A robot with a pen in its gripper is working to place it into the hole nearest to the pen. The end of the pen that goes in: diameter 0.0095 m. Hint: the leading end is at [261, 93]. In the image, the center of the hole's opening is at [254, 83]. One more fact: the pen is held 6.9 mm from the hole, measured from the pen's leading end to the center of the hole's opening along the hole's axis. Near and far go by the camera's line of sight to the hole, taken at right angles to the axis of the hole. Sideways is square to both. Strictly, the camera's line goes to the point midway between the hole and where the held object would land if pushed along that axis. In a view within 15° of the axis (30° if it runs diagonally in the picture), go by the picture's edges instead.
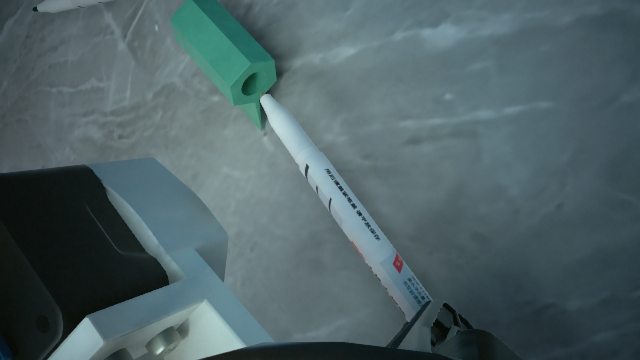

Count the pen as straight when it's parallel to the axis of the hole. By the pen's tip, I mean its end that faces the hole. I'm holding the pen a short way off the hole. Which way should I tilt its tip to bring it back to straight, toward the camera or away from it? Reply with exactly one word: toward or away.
away
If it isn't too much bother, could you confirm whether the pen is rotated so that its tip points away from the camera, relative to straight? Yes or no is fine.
No
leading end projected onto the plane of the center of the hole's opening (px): [250, 81]
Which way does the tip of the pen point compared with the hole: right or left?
Right
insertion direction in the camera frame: [-0.61, -0.68, 0.42]
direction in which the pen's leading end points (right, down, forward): [-0.55, -0.76, 0.34]
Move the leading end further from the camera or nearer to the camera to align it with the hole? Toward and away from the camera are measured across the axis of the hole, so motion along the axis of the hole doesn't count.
further
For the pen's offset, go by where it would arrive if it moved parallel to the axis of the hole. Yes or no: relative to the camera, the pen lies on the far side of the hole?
No
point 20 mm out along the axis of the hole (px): [286, 118]
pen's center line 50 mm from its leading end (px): [340, 200]
